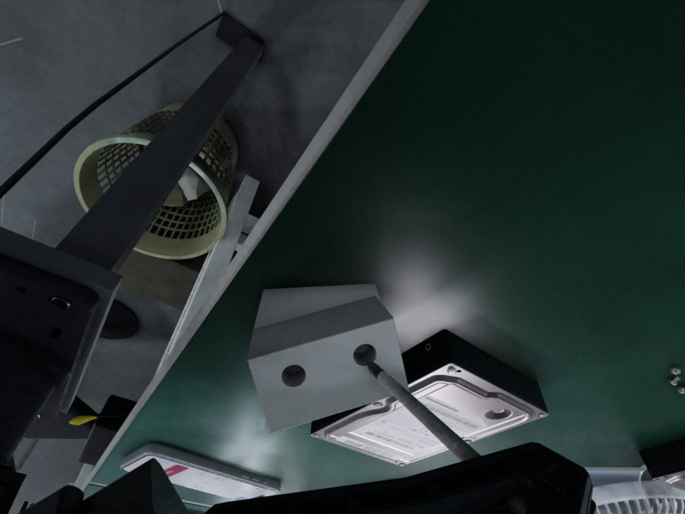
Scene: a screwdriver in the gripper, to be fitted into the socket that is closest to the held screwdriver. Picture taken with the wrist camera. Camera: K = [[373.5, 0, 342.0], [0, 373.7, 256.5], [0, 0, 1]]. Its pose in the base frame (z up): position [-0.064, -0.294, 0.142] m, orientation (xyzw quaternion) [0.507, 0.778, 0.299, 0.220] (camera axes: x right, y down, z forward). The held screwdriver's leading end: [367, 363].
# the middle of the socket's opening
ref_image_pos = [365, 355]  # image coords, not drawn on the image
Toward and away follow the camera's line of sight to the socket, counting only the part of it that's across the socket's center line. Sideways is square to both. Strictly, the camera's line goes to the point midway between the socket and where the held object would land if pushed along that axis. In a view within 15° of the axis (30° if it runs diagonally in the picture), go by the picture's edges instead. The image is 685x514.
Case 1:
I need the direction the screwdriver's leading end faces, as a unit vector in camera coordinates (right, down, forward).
[-0.37, -0.13, 0.92]

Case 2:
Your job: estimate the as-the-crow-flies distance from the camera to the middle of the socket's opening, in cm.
17.6 cm

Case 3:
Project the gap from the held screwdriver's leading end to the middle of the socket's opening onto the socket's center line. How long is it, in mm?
6.7 mm

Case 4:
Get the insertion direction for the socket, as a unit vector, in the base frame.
[0.56, 0.03, -0.83]

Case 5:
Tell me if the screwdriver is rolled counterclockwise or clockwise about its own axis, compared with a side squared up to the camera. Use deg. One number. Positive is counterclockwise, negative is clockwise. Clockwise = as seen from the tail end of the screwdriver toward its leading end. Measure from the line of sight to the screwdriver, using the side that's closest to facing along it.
-31

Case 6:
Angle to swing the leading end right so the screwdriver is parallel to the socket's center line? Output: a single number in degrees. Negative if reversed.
13

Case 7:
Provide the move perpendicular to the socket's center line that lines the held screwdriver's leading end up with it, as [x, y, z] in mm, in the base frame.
[-0.5, 0.0, -0.3]
